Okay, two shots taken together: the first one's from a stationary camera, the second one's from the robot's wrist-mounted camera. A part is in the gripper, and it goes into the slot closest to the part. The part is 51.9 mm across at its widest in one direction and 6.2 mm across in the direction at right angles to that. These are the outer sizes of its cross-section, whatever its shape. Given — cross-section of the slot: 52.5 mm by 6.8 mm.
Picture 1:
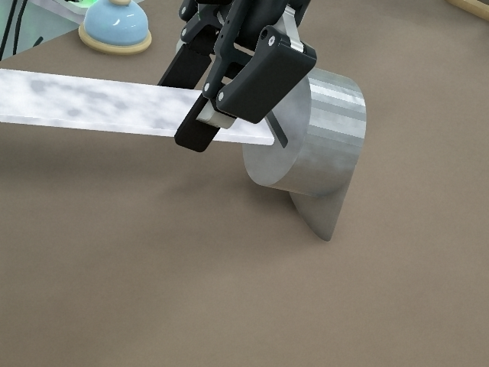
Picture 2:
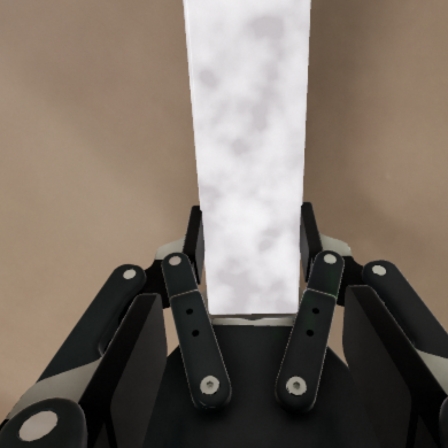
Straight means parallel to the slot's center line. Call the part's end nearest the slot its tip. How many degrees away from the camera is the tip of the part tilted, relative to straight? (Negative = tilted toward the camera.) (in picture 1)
-5.1°

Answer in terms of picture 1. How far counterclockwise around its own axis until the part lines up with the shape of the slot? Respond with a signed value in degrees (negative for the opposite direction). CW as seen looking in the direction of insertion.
0.2

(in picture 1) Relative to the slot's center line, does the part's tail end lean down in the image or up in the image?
Down

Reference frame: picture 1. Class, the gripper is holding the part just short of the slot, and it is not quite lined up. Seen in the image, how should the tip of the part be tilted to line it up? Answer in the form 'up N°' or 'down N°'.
down 8.0°
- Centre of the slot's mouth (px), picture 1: [274, 122]
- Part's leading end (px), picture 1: [263, 120]
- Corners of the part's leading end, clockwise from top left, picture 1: [254, 95], [275, 138], [273, 146], [251, 102]
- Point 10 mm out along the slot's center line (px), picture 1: [261, 119]
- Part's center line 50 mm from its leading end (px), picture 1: [192, 113]
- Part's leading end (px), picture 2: [253, 311]
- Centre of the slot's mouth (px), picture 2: [253, 321]
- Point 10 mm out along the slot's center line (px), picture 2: [253, 310]
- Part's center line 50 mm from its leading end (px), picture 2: [251, 235]
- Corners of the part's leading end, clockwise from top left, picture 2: [209, 309], [296, 307], [298, 314], [208, 315]
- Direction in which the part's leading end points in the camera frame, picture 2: [0.04, 0.92, 0.39]
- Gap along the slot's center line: 8 mm
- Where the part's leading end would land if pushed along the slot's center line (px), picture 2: [253, 321]
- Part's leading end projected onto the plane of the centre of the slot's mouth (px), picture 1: [274, 122]

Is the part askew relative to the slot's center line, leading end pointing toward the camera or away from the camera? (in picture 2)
Toward

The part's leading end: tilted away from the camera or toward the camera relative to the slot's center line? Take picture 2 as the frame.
Toward
